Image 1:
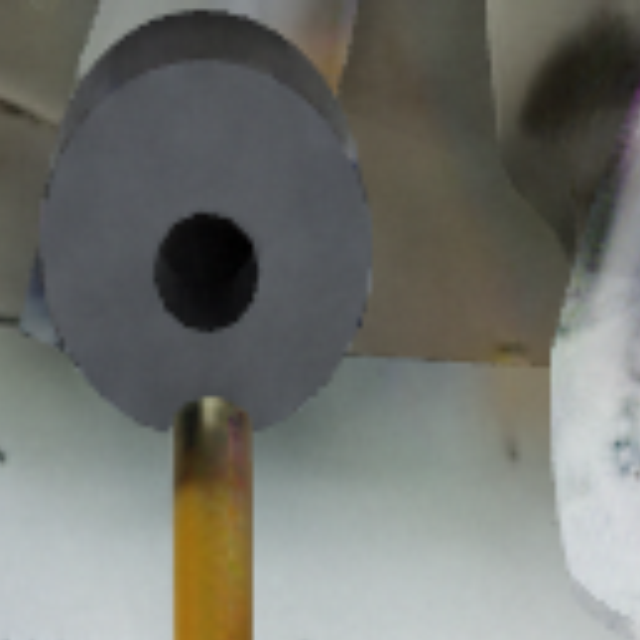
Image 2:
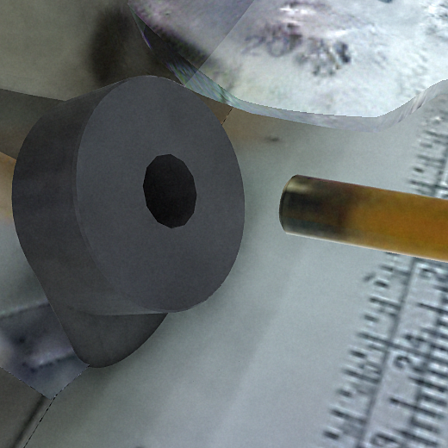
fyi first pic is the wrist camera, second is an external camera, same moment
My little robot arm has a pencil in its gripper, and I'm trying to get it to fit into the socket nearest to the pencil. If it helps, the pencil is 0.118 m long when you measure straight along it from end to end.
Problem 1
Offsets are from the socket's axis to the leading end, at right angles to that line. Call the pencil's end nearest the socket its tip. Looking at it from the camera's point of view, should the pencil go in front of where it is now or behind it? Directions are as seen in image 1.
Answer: front
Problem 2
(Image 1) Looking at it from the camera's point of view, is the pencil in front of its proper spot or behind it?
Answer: behind
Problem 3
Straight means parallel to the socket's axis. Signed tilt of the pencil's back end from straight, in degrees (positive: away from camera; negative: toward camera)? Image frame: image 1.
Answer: +25°
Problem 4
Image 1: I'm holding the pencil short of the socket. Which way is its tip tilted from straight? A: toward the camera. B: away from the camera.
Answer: A
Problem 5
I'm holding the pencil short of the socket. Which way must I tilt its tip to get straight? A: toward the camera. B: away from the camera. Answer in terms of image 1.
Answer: B
